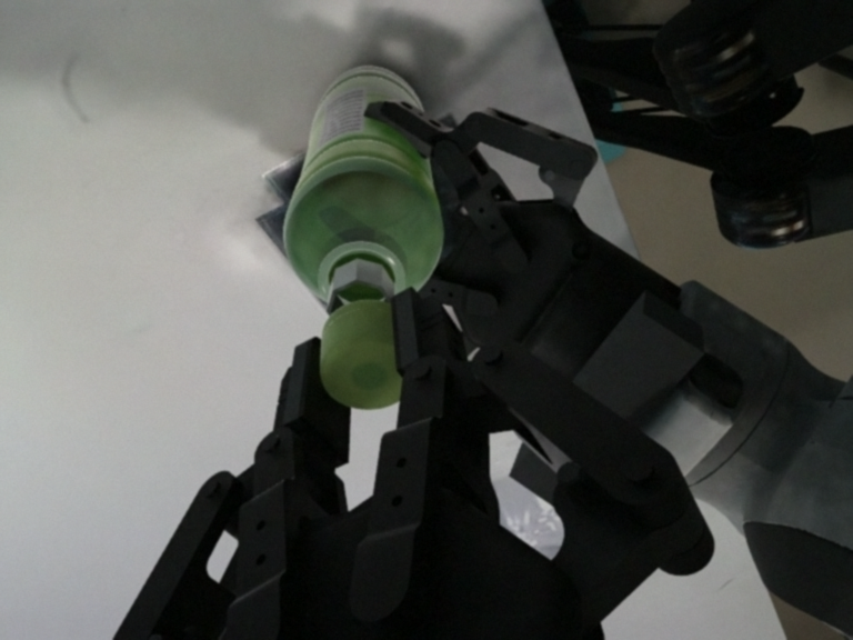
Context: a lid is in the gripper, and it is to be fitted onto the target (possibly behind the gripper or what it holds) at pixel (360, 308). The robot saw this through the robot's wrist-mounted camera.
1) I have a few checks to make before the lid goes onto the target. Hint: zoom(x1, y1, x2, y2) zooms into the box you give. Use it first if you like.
zoom(240, 210, 480, 450)
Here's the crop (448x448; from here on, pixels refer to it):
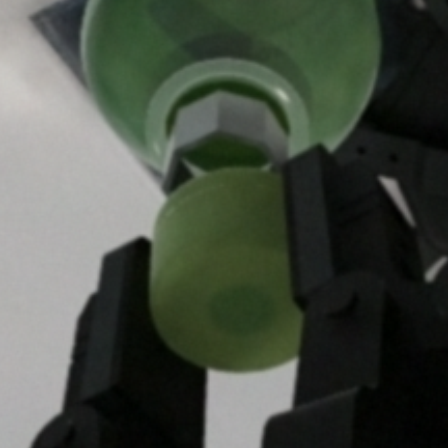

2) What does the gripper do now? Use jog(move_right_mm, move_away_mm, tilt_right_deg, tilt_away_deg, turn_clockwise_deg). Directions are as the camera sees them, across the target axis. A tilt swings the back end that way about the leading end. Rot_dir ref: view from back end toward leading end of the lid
jog(-3.2, 7.3, -2, -1, 0)

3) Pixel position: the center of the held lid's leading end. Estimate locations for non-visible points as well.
[241, 239]

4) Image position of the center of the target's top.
[225, 184]

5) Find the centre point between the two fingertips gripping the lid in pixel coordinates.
[244, 259]

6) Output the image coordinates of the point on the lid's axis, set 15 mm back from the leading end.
[241, 298]

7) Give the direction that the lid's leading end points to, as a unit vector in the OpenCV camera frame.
[-0.08, -0.59, 0.80]

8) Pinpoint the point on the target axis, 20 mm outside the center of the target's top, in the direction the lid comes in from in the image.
[222, 248]

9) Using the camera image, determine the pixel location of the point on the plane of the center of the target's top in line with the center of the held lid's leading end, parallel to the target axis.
[243, 152]
